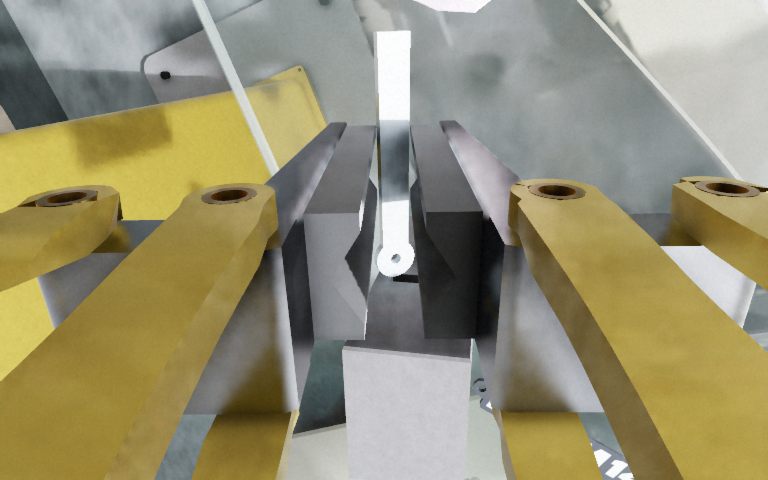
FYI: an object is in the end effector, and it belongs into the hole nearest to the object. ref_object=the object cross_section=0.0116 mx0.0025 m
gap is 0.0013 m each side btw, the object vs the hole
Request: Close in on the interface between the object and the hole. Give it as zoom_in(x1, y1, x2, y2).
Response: zoom_in(310, 130, 510, 330)
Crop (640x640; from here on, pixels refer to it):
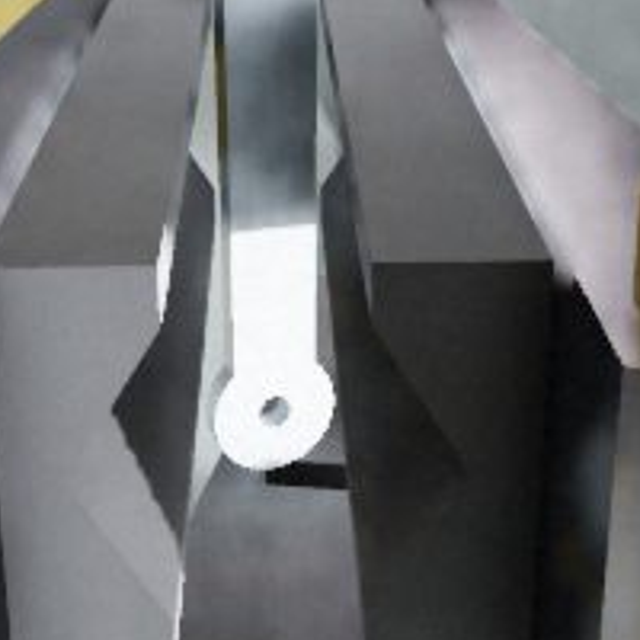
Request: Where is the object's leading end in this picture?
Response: (270, 461)
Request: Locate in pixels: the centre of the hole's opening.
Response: (338, 476)
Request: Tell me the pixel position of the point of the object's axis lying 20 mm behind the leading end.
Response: (268, 261)
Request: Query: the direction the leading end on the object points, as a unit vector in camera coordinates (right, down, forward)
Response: [0.02, 0.90, 0.44]
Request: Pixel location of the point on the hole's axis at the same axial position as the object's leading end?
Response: (338, 475)
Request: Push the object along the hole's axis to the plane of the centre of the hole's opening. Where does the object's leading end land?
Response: (270, 462)
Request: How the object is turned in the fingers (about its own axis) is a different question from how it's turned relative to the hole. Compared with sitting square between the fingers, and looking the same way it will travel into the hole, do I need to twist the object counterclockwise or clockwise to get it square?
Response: clockwise
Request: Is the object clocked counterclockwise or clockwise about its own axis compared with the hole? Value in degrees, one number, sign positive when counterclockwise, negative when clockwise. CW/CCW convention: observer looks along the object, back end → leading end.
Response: 33
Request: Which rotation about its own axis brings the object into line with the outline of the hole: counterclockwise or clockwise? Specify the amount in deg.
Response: 33° clockwise
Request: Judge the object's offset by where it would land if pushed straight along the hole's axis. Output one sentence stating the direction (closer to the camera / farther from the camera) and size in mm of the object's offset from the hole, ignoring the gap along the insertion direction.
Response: The object is 3 mm farther from the camera.
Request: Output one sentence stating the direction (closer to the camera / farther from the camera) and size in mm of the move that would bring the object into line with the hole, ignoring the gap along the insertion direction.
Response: Move it 3 mm closer to the camera.
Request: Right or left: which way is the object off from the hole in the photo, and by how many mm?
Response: Left, 6 mm
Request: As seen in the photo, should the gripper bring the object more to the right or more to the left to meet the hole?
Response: It should bring it more to the right.
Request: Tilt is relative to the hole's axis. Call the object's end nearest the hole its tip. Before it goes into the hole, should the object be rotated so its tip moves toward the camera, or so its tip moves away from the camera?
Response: It should be rotated so its tip moves toward the camera.
